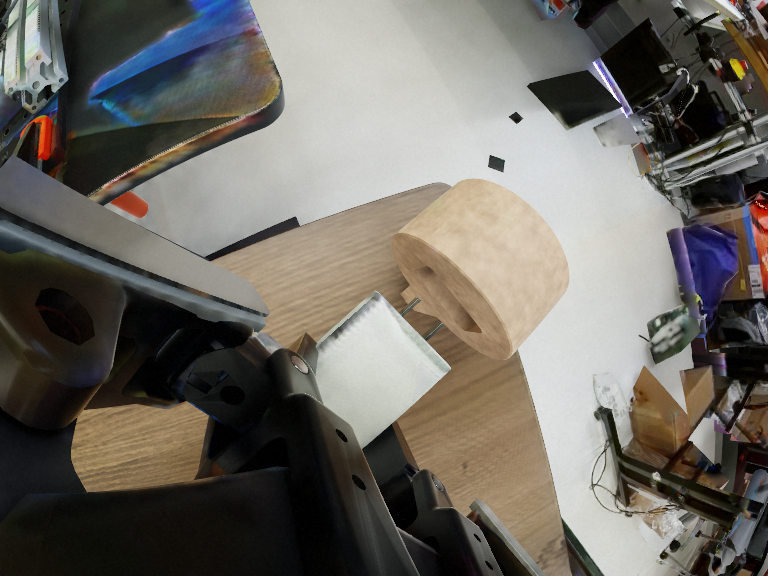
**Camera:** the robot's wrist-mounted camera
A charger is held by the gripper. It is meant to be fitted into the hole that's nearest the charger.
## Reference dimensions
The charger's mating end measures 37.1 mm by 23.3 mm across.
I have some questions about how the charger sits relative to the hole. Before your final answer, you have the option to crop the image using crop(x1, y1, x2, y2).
crop(220, 110, 580, 470)
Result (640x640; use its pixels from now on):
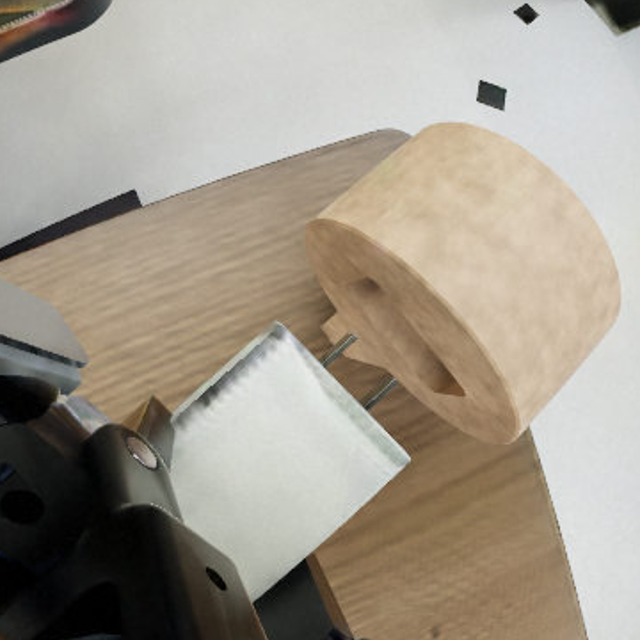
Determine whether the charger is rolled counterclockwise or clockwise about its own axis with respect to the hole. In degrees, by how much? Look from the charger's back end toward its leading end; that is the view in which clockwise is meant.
Counterclockwise, 1°
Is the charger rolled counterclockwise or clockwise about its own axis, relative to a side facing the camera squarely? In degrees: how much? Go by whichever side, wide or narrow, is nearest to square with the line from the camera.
Clockwise, 12°
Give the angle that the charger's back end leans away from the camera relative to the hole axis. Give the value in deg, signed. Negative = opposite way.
6
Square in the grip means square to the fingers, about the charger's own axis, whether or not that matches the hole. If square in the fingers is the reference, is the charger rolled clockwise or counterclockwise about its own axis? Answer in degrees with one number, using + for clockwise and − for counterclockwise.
-7
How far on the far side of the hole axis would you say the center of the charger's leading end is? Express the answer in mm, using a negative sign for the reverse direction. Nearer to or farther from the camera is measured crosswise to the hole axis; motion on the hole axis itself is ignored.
-25.4
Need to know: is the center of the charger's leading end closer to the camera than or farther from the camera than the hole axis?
Closer
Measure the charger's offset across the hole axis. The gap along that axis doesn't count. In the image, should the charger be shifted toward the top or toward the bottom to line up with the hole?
Toward the bottom
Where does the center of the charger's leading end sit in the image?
(374, 356)
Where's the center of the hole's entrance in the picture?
(404, 339)
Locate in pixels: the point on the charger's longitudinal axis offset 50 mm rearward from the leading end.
(192, 521)
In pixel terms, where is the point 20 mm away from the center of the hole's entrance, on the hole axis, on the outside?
(345, 394)
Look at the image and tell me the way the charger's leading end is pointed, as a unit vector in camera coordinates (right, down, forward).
[0.74, -0.67, 0.07]
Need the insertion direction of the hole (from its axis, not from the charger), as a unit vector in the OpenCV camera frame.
[0.74, -0.65, 0.17]
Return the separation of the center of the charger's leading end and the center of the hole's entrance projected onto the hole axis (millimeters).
14.5 mm
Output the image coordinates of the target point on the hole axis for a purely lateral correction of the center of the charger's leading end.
(362, 378)
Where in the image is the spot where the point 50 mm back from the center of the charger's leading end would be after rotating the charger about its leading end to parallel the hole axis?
(187, 524)
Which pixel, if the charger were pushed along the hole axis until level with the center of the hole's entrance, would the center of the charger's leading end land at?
(423, 309)
